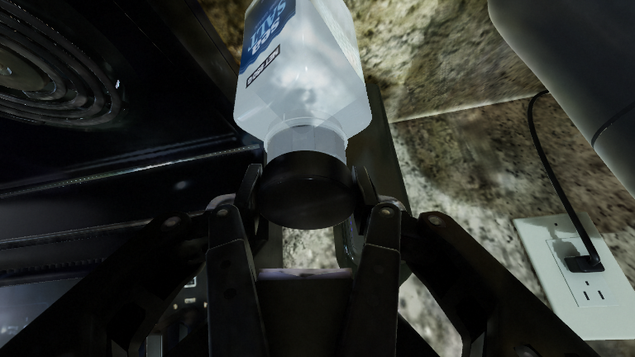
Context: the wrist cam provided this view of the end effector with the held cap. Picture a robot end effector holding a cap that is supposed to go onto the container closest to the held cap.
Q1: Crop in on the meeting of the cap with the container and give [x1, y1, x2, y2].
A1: [210, 80, 380, 250]
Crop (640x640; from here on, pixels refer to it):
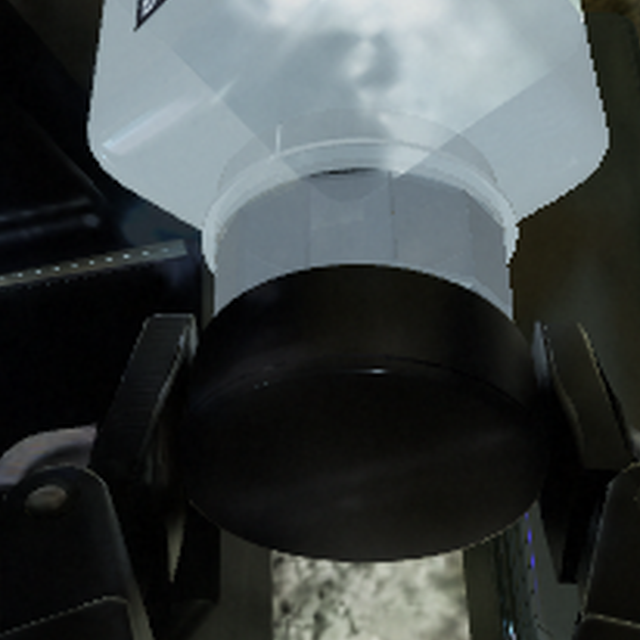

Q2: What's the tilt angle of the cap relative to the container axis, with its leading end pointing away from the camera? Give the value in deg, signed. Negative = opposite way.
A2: 13

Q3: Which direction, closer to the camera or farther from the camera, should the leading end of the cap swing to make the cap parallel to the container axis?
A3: Closer

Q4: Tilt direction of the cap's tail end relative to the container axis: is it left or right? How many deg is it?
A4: Left, 3 deg

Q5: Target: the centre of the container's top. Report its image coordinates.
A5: [366, 341]

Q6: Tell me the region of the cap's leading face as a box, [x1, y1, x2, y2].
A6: [193, 262, 535, 471]

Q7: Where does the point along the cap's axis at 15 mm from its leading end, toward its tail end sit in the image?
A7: [364, 463]

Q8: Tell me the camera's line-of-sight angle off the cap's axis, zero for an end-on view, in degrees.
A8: 53 deg

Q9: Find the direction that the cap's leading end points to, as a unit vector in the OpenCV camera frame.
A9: [-0.01, -0.79, 0.62]

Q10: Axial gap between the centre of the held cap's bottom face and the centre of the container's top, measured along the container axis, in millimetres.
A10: 7.7 mm

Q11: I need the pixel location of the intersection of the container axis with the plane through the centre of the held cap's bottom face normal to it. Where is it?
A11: [369, 383]

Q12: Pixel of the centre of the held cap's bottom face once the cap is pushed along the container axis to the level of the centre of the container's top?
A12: [364, 342]

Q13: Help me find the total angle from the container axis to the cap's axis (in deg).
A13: 14 deg
